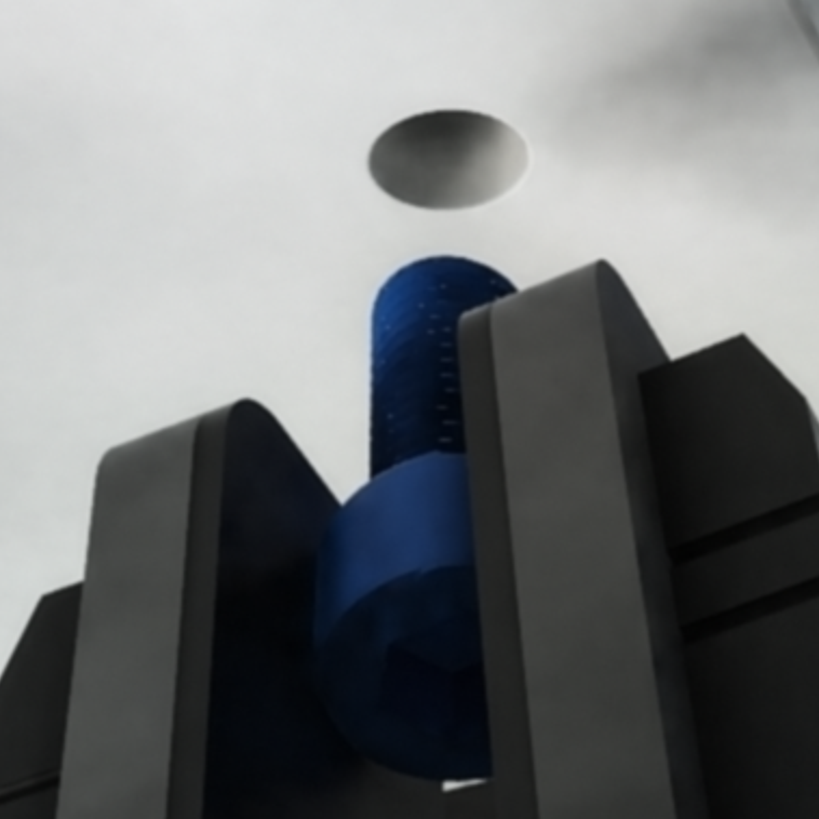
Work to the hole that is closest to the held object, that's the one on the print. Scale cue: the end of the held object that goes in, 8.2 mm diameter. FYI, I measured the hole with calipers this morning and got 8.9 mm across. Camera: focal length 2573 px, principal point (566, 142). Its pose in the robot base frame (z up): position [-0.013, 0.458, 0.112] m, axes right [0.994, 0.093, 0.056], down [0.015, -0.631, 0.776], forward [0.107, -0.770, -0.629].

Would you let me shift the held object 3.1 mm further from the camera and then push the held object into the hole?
Not yet. Swing the held object's tail end 20 degrees further from the camera, pivoting on its leading end. Then make that move, and slide it straight in.
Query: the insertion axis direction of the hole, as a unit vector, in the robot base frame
[0.00, 0.00, -1.00]
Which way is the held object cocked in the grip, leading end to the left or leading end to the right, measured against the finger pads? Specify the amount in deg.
left, 3 degrees
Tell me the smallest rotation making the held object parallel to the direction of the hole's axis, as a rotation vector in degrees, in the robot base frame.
[20, 2, 0]
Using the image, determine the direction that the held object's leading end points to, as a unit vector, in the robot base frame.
[0.03, -0.35, -0.94]
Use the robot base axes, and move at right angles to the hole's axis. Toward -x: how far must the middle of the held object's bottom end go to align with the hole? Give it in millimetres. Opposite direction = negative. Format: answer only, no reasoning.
-0.6
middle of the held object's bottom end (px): (448, 314)
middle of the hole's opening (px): (449, 162)
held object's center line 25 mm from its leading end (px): (458, 629)
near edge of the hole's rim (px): (447, 112)
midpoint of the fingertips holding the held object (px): (453, 586)
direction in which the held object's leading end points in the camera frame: [-0.06, -0.51, 0.86]
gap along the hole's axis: 12.8 mm
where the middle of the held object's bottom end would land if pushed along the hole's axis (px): (442, 128)
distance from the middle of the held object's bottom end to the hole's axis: 3.1 mm
